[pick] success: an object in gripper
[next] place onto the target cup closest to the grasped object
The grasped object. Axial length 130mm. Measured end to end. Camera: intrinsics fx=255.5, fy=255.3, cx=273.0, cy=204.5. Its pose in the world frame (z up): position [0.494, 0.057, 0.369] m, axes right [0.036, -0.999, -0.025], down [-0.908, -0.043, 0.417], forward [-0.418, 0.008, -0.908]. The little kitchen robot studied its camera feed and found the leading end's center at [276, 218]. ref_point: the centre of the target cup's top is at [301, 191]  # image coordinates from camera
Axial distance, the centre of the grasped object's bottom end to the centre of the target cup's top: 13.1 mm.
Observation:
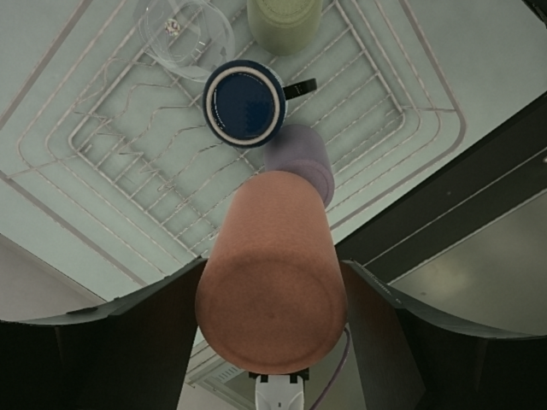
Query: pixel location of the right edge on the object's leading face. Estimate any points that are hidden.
[325, 215]
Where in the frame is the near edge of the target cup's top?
[300, 159]
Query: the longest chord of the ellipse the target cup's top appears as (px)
65
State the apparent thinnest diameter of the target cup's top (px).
59
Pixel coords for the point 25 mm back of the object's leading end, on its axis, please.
[276, 228]
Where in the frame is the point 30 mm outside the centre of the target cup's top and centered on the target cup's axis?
[304, 204]
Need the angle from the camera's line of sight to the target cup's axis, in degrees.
22
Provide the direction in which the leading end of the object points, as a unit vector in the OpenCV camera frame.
[0.03, -0.26, 0.96]
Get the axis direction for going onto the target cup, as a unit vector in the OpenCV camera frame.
[0.03, -0.42, 0.91]
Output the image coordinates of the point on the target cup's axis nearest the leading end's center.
[303, 196]
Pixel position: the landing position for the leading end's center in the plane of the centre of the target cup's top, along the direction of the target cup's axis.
[277, 212]
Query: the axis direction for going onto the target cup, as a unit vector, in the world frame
[0.00, 0.00, -1.00]
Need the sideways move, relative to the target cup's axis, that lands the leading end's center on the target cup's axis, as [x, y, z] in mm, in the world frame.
[22.7, -21.9, 0.0]
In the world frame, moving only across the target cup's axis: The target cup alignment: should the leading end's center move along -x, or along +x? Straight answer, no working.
+x
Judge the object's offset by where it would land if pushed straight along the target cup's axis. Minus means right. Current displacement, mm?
24.6 mm
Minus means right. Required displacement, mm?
-24.6 mm
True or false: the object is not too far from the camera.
False
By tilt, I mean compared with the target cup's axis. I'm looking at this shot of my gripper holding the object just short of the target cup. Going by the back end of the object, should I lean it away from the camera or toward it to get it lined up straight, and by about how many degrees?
Away from the camera, 9°
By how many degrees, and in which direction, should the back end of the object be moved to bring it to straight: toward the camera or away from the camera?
9°, away from the camera
